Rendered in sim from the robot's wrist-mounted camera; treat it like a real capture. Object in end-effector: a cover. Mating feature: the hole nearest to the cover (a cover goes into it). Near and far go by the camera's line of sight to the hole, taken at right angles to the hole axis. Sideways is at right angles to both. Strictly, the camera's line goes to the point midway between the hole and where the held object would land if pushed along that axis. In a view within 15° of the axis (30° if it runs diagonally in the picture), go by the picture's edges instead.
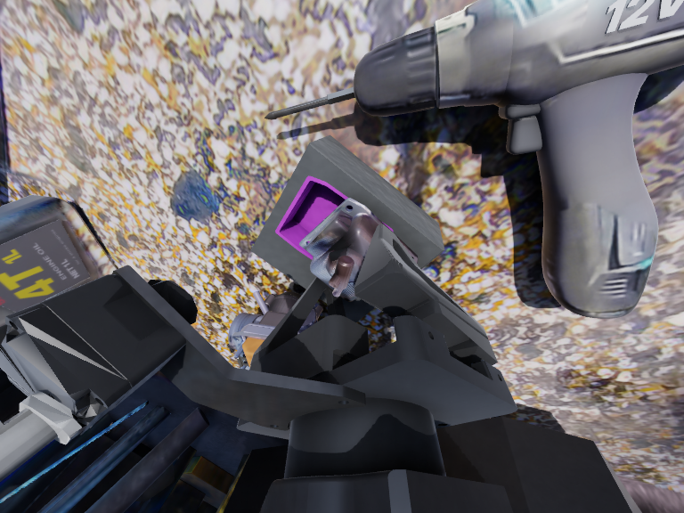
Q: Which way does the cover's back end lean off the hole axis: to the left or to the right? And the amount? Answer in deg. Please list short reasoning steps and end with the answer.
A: Leading end at (358, 249)
30 mm back along its center line: (353, 274)
If it were straight, that would be at (350, 272)
The difference has a component of 3.9 px to the right
At about 1.56 px/mm, that's 3.9 / 1.56 = 2.5 mm
Its back end leans asin(2.5 / 30) = 5° that way, so its leading end points to the left
So: Right, 5°

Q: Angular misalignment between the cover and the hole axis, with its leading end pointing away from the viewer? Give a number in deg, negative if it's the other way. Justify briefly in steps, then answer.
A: Leading end at (358, 249)
30 mm back along its center line: (353, 274)
If it were straight, that would be at (350, 272)
The difference has a component of 1.0 px away from the viewer
At about 1.25 px/mm, that's 1.0 / 1.25 = 0.8 mm
Its back end leans asin(0.8 / 30) = 2° that way, so its leading end points toward the viewer
So: -2

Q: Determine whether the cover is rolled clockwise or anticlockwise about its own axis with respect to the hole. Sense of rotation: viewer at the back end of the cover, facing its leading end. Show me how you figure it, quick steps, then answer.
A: Across its leading end, its midline runs from (325, 218) to (387, 277)
Matched to the hole, that would run from (320, 223) to (393, 273)
So it's rolled about 10° clockwise
So: Clockwise

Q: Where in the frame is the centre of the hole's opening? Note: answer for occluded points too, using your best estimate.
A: (331, 232)

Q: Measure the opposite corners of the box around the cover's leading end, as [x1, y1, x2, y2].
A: [299, 190, 420, 294]

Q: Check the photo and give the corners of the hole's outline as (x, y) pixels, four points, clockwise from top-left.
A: (314, 172), (391, 232), (344, 280), (277, 233)

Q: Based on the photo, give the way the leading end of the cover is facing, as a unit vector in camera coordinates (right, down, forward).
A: [0.17, -0.57, 0.81]

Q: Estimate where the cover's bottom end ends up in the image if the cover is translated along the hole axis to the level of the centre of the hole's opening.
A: (360, 243)

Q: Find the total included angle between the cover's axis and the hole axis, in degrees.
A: 5°
